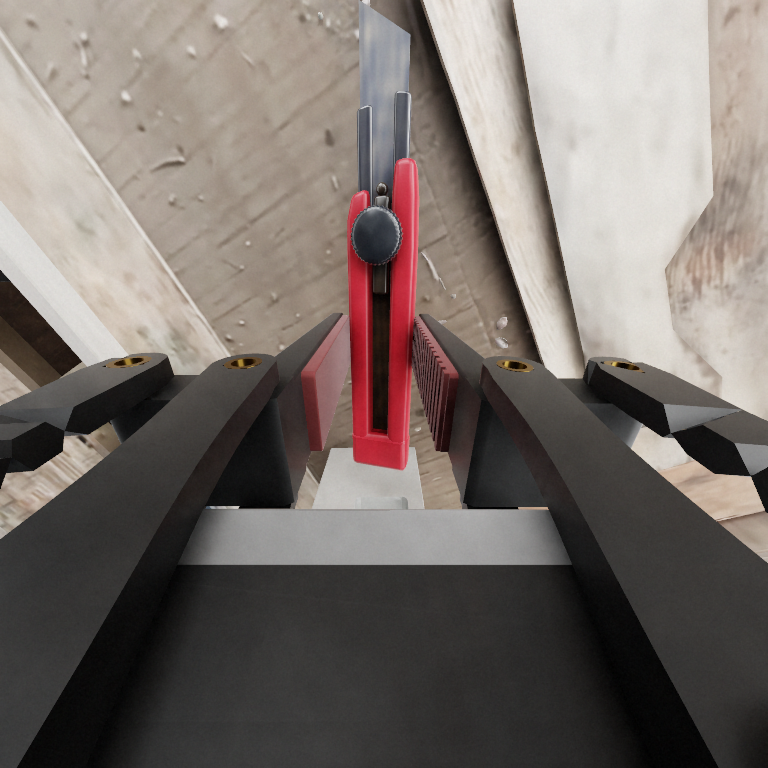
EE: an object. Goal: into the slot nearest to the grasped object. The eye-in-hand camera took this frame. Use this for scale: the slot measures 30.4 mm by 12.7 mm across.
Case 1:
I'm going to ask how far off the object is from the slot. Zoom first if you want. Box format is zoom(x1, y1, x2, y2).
zoom(230, 290, 520, 580)
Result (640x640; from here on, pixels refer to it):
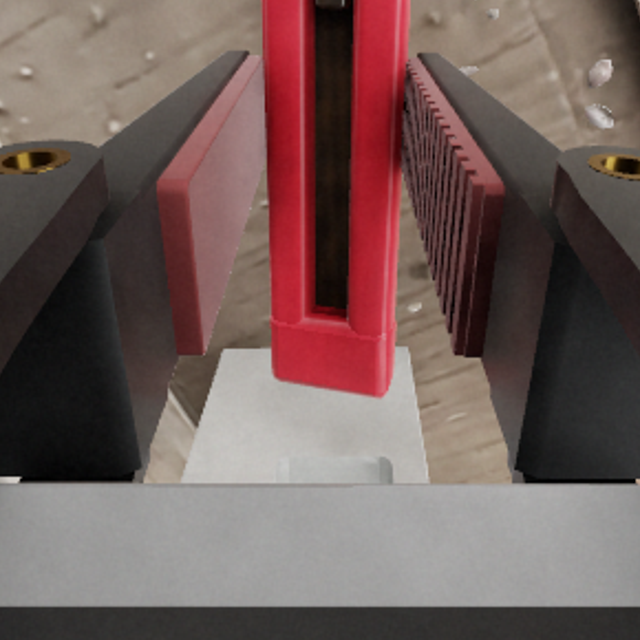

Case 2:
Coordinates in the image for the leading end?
(332, 380)

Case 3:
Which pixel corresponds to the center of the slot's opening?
(333, 475)

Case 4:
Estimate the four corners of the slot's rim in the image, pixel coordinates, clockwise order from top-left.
(276, 456), (391, 456), (395, 495), (270, 495)

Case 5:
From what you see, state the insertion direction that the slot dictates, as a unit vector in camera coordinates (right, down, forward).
[0.02, 0.93, 0.37]

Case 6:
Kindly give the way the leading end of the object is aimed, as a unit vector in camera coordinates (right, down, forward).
[-0.01, 0.94, 0.34]

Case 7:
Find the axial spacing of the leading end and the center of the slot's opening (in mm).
25.6

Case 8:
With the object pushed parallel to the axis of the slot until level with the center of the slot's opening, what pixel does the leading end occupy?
(334, 460)

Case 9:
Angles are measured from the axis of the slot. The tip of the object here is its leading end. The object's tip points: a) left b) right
a

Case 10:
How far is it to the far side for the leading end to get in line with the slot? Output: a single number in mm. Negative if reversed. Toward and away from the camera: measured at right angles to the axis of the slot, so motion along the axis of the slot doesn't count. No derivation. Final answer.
-4.8

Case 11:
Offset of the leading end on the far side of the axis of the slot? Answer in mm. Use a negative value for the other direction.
+4.8

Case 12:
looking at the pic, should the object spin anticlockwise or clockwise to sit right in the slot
anticlockwise

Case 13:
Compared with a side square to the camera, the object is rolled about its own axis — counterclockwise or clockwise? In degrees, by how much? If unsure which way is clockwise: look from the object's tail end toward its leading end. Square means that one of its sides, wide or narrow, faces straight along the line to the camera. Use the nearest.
16° clockwise

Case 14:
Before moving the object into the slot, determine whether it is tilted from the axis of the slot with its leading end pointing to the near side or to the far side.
near side

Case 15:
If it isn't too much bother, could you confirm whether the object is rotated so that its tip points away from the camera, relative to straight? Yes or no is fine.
No

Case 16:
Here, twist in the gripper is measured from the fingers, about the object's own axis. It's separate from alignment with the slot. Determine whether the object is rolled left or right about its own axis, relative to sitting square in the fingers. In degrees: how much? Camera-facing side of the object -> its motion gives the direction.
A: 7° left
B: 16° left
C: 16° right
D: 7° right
B
